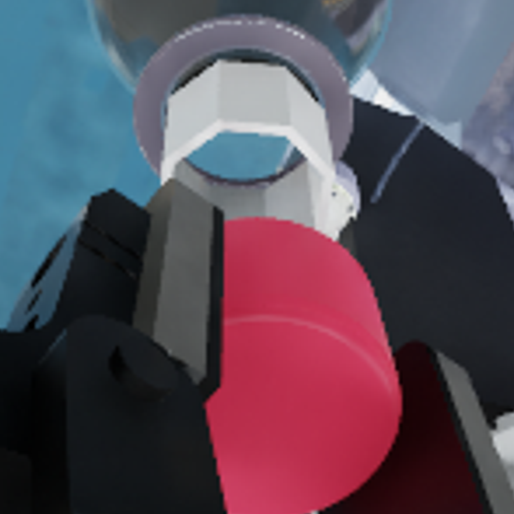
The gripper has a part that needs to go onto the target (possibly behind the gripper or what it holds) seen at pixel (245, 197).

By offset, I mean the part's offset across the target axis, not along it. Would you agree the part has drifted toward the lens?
No
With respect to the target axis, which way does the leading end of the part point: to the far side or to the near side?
far side
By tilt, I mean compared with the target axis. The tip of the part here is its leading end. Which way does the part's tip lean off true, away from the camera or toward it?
Away
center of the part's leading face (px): (256, 327)
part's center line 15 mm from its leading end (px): (261, 397)
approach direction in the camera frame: [-0.05, -0.48, 0.88]
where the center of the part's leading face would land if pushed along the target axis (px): (252, 232)
